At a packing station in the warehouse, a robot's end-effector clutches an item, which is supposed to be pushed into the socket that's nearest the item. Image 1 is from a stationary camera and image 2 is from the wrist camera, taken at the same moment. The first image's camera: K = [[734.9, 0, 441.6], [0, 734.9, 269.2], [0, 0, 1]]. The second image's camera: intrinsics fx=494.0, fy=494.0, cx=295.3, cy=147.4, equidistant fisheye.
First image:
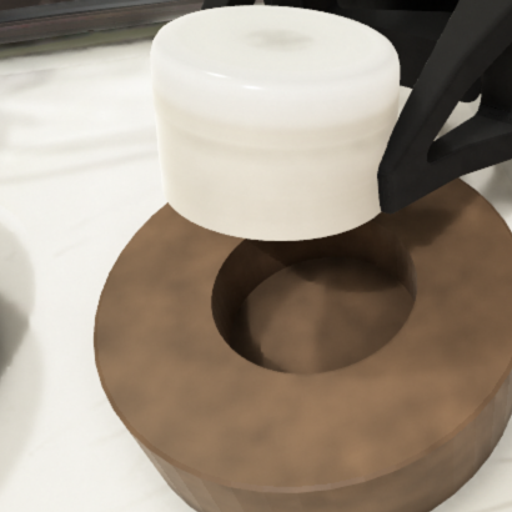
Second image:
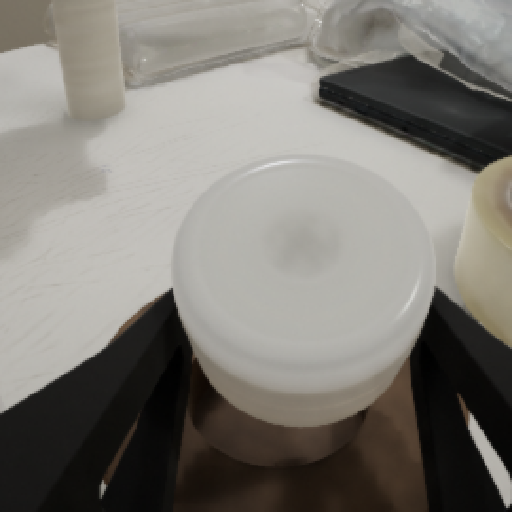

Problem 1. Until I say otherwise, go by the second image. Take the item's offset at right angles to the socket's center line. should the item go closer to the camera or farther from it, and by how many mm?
farther from the camera, 3.9 mm
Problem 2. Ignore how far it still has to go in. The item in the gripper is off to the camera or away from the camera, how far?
To the camera, 3.9 mm.
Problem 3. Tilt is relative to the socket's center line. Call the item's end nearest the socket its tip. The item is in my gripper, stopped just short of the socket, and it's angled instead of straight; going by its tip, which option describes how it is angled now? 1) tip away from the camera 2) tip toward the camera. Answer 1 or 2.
1
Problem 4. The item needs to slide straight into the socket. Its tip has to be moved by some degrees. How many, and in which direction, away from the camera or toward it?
18 degrees, toward the camera.
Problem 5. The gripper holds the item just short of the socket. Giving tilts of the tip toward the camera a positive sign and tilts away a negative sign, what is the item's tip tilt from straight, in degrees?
-18°
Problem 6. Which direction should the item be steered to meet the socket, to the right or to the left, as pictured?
It should be steered to the left.
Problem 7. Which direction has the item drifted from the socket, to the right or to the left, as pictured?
It has drifted to the right.
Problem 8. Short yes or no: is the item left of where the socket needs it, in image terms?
No
